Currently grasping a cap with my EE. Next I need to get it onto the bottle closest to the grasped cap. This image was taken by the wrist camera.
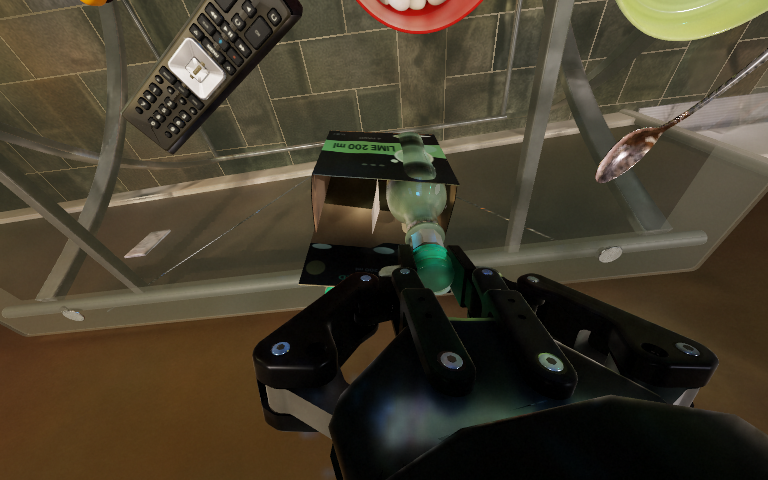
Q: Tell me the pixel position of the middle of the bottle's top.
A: (428,253)
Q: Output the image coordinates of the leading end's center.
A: (428,259)
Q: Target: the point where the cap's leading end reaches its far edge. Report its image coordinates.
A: (431,273)
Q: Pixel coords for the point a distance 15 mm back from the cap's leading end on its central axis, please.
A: (432,277)
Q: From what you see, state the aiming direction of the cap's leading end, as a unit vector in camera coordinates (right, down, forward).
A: [-0.01, -0.65, 0.76]
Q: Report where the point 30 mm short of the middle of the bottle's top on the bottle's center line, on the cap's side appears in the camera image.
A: (436,292)
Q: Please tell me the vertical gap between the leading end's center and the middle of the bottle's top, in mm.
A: 3.0 mm
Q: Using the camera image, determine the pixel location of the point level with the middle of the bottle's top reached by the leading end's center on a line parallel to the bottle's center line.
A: (427,255)
